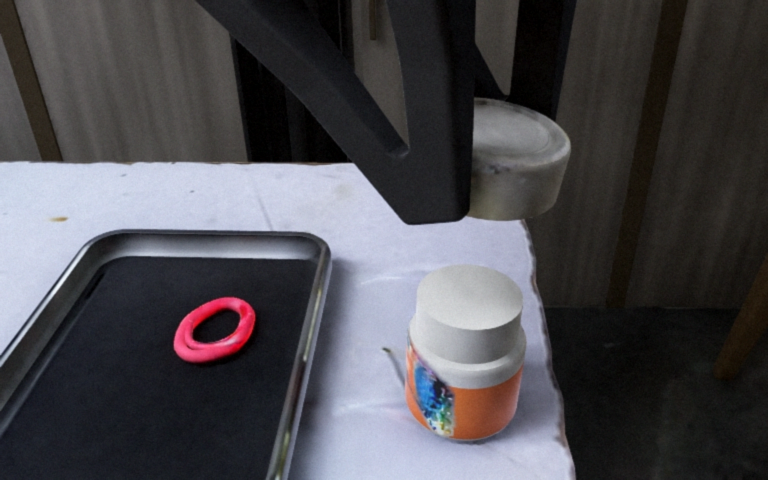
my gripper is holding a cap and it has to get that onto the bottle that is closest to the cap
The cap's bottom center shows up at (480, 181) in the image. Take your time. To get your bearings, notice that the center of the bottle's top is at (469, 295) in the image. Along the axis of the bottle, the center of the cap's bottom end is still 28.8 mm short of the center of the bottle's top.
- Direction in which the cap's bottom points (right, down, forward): [-0.09, 0.83, 0.55]
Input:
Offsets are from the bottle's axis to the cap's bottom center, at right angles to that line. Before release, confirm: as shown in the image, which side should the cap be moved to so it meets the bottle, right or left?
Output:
Left
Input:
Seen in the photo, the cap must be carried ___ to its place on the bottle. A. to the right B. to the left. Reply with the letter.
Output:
B
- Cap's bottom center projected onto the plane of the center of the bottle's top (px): (473, 291)
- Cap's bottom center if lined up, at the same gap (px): (475, 185)
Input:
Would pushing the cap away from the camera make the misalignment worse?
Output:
Yes
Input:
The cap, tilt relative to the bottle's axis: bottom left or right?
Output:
Left
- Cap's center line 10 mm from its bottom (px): (488, 137)
